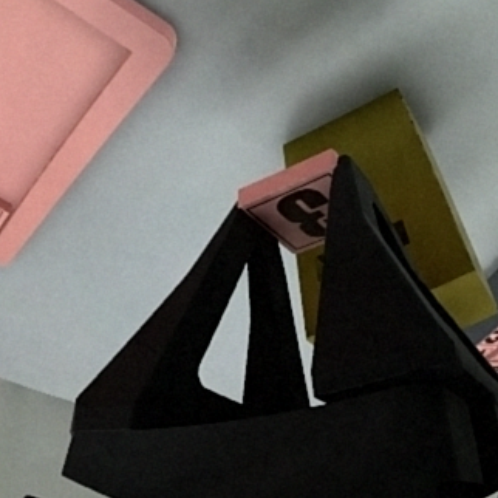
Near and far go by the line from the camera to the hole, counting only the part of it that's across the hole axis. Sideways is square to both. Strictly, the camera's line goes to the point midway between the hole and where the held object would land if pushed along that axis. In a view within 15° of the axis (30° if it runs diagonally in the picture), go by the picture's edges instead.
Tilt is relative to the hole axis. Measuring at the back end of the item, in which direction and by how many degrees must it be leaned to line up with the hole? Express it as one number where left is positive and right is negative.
-4°
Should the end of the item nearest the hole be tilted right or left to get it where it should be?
left
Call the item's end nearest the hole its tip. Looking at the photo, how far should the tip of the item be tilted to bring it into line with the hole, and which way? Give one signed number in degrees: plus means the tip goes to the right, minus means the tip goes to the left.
-4°
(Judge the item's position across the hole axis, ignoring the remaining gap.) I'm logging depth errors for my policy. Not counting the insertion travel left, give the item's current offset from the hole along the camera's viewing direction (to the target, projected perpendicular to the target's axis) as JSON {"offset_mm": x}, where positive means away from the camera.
{"offset_mm": -7.9}
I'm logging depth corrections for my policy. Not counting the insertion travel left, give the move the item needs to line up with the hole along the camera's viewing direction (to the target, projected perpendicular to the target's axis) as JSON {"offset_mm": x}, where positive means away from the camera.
{"offset_mm": 7.9}
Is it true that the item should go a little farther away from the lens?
Yes
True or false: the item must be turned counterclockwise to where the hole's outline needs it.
True
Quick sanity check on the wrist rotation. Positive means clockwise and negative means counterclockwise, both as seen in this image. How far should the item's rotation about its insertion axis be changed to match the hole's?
-4°
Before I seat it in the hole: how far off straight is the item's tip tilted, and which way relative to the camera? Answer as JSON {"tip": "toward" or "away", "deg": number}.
{"tip": "away", "deg": 3}
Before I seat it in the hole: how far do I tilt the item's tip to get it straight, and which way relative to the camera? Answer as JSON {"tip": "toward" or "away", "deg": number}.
{"tip": "toward", "deg": 3}
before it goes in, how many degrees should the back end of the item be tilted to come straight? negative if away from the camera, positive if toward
-3°
